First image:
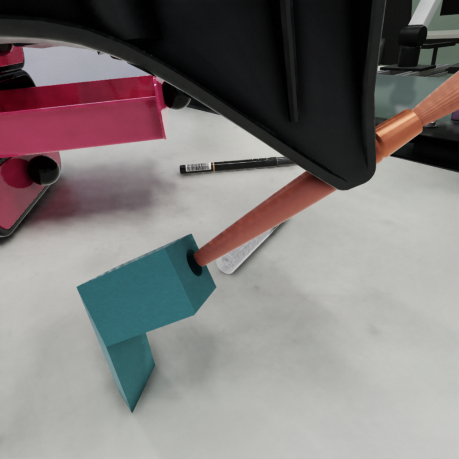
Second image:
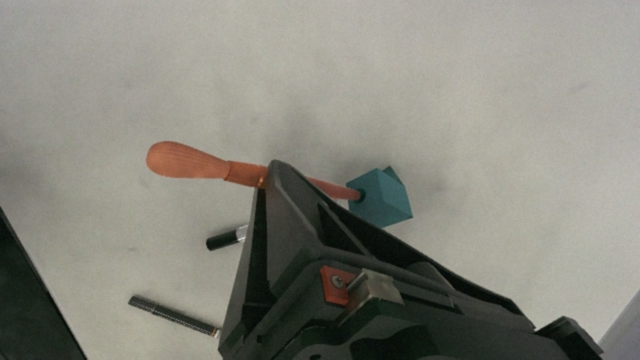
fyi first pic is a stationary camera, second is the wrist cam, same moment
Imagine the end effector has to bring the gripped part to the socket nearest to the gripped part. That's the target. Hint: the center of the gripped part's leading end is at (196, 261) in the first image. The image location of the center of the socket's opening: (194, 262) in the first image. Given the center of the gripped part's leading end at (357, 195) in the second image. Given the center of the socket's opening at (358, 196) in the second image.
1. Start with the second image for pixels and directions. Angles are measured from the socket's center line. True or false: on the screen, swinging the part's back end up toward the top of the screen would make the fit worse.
False

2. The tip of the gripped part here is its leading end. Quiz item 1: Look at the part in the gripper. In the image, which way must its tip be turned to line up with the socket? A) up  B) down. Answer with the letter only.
B

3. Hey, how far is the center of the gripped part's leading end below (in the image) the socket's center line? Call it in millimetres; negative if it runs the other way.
0
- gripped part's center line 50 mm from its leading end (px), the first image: (306, 190)
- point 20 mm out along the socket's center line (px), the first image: (239, 243)
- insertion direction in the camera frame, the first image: [-0.88, 0.38, 0.29]
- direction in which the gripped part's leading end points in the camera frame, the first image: [-0.82, 0.54, 0.19]
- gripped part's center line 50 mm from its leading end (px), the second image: (300, 184)
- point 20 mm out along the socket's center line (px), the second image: (340, 186)
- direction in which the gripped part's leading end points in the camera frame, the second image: [0.74, 0.17, 0.65]
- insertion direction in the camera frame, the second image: [0.69, 0.35, 0.64]
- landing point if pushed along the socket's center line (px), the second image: (358, 196)
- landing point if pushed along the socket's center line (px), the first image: (194, 261)

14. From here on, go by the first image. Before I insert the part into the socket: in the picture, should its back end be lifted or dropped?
Dropped
